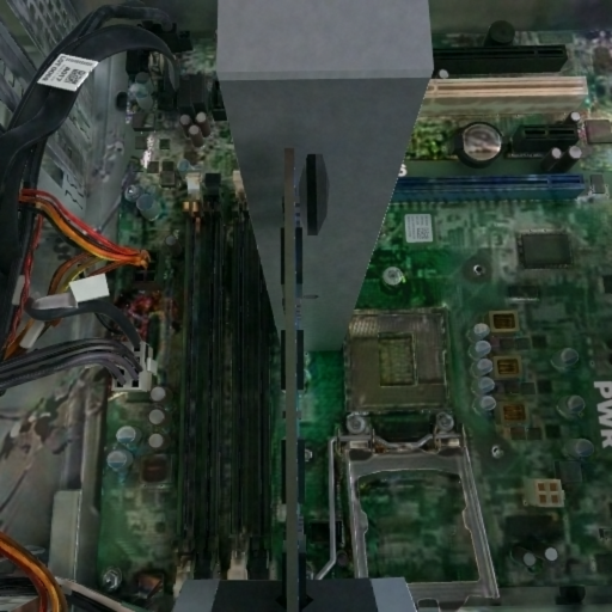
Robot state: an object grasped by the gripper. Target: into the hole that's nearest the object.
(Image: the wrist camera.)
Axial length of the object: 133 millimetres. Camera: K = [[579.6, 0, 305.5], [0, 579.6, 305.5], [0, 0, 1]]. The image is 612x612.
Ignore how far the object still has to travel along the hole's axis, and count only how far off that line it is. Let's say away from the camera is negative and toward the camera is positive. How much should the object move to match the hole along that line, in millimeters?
-6 mm

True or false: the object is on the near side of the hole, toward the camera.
True

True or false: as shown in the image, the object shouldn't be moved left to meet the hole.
True

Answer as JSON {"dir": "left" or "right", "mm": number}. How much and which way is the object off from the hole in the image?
{"dir": "left", "mm": 4}

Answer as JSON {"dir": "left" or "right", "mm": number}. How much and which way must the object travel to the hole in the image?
{"dir": "right", "mm": 4}

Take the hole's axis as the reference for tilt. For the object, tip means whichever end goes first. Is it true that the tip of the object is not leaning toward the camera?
No

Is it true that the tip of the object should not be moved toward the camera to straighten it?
Yes

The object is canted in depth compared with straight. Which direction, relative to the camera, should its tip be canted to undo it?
Away from the camera
